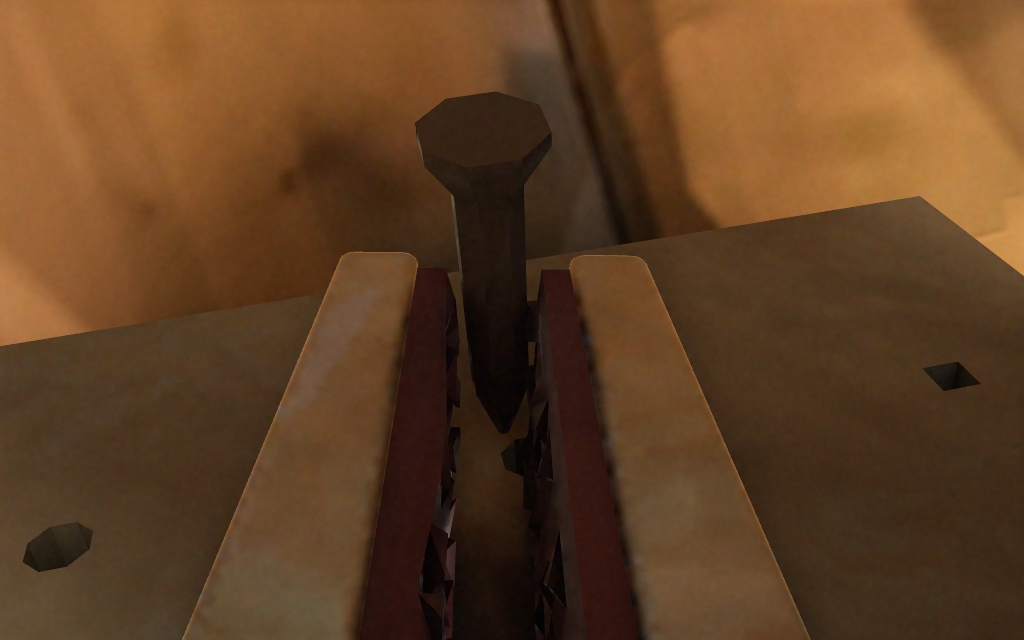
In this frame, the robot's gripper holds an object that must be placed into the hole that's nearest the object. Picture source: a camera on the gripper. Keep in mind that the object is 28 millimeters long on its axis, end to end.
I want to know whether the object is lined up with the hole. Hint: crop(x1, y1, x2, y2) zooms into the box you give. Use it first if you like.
crop(270, 0, 830, 560)
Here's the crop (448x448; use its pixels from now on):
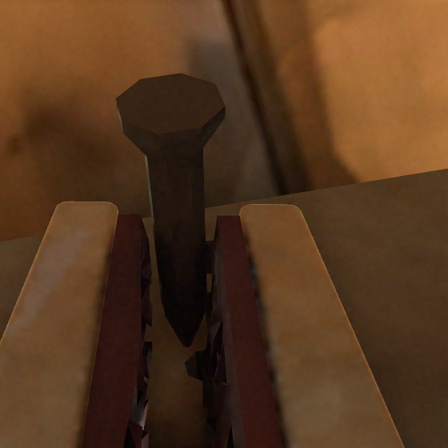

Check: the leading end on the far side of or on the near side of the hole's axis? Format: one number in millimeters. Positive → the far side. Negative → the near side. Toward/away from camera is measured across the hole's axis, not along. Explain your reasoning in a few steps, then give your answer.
Leading end at (187, 343), hole at (209, 364)
Gap along the axis ≈ 3.6 mm
Pushed straight in, it lands at (189, 371)
Its miss has a component of 4.7 px to the near side
Scale that way ≈ 6.5 px/mm
Offset = 4.7 / 6.5 = 0.7 mm
Final answer: -0.7

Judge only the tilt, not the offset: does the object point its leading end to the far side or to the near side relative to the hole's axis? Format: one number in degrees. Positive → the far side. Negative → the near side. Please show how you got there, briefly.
Leading end at (187, 343)
20 mm back along its center line: (175, 182)
If it were straight, that would be at (170, 159)
The difference has a component of 19.7 px to the near side
At about 5.42 px/mm, that's 19.7 / 5.42 = 3.6 mm
Its back end leans asin(3.6 / 20) = 10° that way, so its leading end points to the far side
Final answer: 10

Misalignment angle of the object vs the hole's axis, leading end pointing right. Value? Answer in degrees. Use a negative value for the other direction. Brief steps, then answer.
Leading end at (187, 343)
20 mm back along its center line: (175, 182)
If it were straight, that would be at (170, 159)
The difference has a component of 4.1 px right
At about 12.01 px/mm, that's 4.1 / 12.01 = 0.3 mm
Its back end leans asin(0.3 / 20) = 1° that way, so its leading end points left
Final answer: -1

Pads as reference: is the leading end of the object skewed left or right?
right

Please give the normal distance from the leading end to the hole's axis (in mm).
2.2 mm

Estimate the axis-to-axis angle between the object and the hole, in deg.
10 degrees
